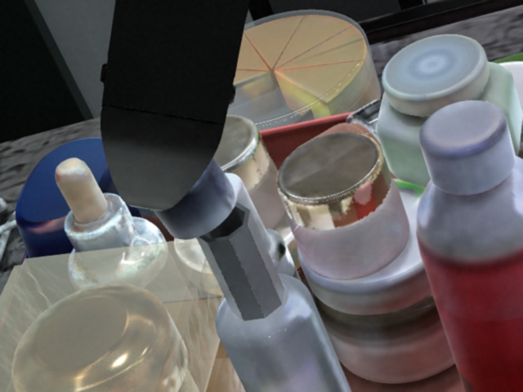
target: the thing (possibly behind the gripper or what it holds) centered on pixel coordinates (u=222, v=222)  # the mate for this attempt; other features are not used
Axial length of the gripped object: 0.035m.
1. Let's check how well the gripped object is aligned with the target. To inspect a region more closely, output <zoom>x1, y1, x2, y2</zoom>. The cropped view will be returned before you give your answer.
<zoom>130, 150, 280, 300</zoom>
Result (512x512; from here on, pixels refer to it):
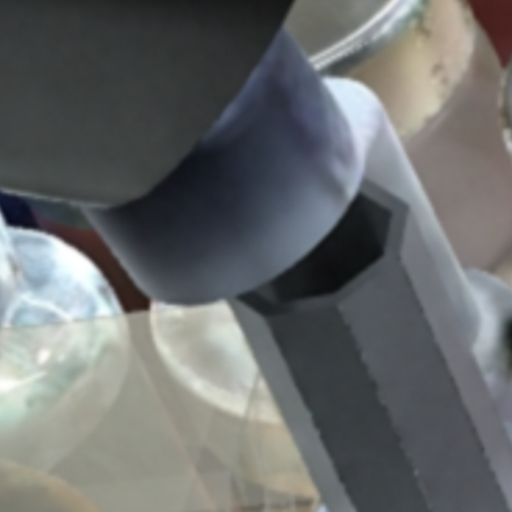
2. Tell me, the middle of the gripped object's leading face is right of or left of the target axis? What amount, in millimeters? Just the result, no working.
left, 4 mm
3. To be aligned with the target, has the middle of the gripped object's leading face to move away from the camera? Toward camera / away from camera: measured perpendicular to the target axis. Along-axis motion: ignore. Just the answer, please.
yes
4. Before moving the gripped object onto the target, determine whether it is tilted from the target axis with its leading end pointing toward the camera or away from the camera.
toward
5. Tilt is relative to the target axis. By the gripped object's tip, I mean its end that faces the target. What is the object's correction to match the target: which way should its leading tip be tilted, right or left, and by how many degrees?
Left, 9 degrees
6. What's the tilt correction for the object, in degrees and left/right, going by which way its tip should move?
9° left
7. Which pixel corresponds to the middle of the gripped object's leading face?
(247, 207)
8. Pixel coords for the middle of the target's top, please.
(315, 246)
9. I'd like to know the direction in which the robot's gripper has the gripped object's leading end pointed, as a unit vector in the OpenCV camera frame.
[0.46, 0.70, 0.54]
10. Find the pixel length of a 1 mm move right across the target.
12.5
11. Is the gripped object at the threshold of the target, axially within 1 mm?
no
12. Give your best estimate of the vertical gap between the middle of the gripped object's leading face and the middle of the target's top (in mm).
8 mm
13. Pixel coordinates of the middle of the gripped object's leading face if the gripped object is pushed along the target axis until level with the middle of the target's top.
(282, 284)
